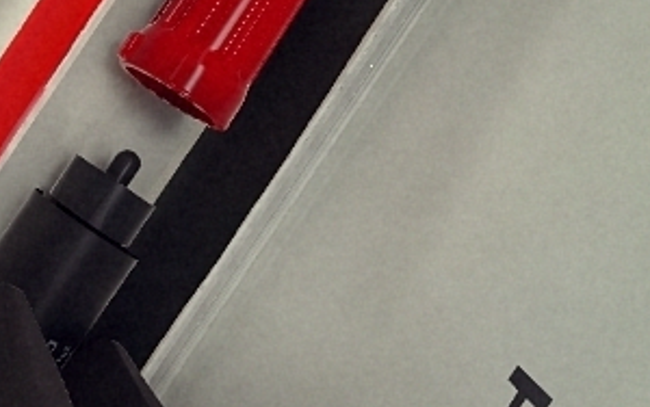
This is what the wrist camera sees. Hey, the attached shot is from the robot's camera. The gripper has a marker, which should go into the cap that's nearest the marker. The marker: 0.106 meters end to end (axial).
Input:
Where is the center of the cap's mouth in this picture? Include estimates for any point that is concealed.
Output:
(169, 96)
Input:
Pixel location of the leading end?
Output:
(135, 151)
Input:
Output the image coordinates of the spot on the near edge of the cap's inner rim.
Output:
(173, 90)
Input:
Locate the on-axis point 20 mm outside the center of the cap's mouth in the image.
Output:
(90, 212)
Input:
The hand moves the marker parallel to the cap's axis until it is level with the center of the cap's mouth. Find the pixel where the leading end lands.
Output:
(171, 98)
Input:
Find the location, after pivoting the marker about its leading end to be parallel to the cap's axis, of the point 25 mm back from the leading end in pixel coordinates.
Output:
(37, 294)
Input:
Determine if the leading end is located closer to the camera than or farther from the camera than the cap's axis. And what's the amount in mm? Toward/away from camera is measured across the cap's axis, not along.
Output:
Unclear from this view: probably between 0.0 mm and 11.0 mm farther. I'd look again from closer, or from another side.
